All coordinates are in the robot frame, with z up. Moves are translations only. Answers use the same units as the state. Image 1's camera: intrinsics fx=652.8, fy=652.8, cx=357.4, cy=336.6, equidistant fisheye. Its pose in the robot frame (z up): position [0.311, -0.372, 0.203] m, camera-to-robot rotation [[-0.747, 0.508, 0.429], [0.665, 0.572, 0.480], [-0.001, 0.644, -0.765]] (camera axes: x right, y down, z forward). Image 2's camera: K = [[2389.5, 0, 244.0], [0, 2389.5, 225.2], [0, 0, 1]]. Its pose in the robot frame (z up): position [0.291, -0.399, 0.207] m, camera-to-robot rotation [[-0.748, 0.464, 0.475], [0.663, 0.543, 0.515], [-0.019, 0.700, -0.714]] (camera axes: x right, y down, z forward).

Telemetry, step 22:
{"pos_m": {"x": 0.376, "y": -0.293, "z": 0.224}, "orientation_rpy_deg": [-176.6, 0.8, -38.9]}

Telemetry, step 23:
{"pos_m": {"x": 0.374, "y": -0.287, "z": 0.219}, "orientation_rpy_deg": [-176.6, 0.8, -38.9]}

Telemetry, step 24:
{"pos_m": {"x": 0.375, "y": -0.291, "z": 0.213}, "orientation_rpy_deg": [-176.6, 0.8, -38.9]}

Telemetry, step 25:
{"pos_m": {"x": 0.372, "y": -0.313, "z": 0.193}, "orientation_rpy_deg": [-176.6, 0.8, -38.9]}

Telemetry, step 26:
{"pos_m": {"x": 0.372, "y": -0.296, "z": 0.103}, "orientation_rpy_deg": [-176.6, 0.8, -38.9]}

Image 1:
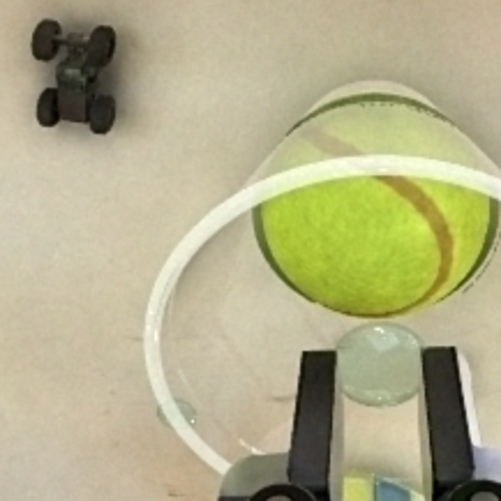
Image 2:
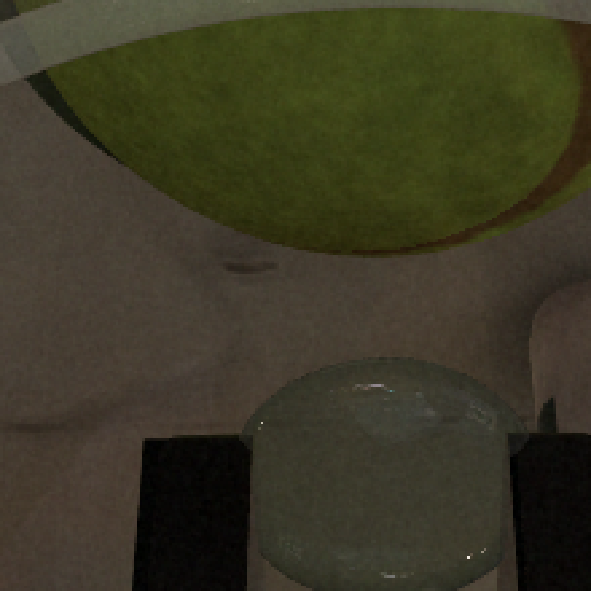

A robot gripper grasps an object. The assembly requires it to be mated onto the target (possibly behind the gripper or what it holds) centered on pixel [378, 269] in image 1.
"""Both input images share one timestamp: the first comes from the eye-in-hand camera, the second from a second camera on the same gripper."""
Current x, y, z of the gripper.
{"x": 0.372, "y": -0.296, "z": 0.103}

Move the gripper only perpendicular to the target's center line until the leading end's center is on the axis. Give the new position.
{"x": 0.371, "y": -0.297, "z": 0.103}

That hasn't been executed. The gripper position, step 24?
{"x": 0.375, "y": -0.291, "z": 0.213}

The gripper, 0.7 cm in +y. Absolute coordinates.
{"x": 0.372, "y": -0.289, "z": 0.103}
